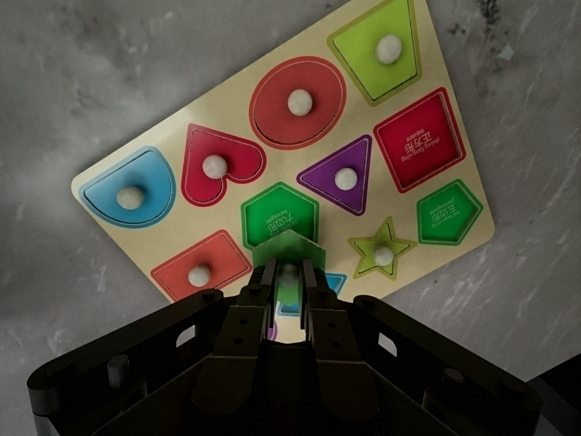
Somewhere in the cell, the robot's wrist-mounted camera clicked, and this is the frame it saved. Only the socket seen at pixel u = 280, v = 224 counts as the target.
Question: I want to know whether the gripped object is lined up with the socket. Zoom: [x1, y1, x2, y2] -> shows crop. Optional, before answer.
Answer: [180, 130, 410, 360]
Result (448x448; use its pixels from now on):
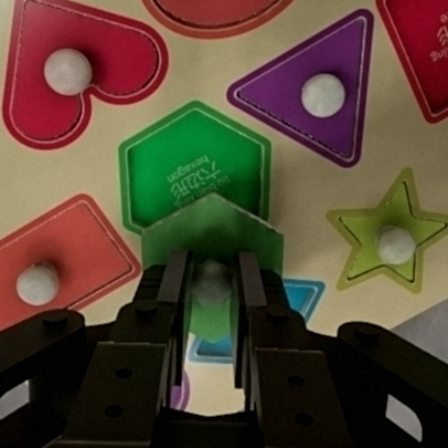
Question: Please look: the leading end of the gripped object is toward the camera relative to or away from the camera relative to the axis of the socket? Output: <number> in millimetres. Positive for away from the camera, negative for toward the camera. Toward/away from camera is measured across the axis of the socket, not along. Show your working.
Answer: Leading end at [212, 268], socket at [196, 184]
Gap along the axis ≈ 18.3 mm
Pushed straight in, it lands at [207, 242]
Its miss has a component of 58.6 px away from the camera
Scale that way ≈ 2.67 px/mm
Offset = 58.6 / 2.67 = 21.9 mm
=> 21.9
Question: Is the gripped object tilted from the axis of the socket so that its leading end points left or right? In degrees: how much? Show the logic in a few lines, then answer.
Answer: Leading end at [212, 268]
10 mm back along its center line: [211, 282]
If it were straight, that would be at [215, 284]
The difference has a component of 3.3 px left
At about 3.35 px/mm, that's 3.3 / 3.35 = 1.0 mm
Its rear end leans asin(1.0 / 10) = 6° that way, so its leading end points right
=> Right, 6°
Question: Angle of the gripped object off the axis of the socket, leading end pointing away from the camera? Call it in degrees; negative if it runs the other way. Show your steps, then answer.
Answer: If it were straight, the gripped object would be seen about 30° from end-on
It's seen about 26° from end-on
Its rear end leans 30 - 26 = 4° toward the camera, so its leading end points away from the camera
=> 4
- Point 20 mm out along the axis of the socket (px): [200, 207]
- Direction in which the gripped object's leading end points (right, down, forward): [0.01, -0.26, 0.97]
